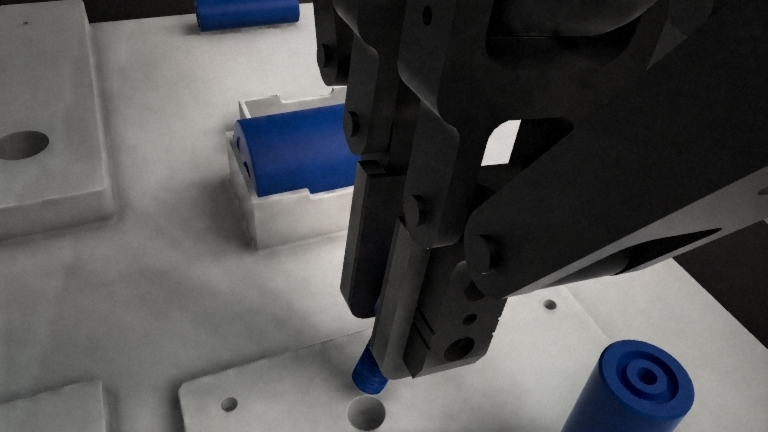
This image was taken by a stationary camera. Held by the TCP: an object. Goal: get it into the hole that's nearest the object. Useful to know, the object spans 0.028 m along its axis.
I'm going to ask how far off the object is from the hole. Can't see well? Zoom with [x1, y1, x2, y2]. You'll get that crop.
[320, 332, 420, 432]
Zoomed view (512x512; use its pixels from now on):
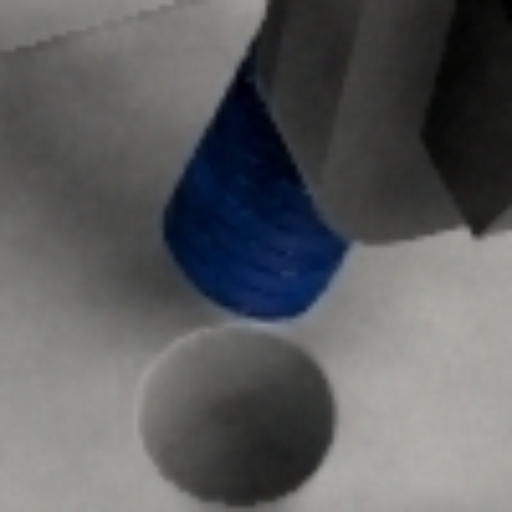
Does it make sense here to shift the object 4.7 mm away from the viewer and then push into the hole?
Not yet. That move goes the wrong way. Swing the object's rear end 18 deg to the left and 12 deg toward the viewer, pivoting on its leading end. Shift the object 4.7 mm toward the viewer. Then guide it straight in.
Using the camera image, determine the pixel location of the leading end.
(242,253)
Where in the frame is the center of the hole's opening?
(236,411)
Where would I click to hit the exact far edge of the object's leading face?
(243,188)
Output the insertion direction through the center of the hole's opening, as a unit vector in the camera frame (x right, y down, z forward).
[-0.07, 0.75, 0.66]
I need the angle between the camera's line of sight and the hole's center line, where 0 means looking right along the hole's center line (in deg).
30 deg
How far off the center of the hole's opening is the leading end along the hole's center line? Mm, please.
5.5 mm
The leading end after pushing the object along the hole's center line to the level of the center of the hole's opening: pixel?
(236,319)
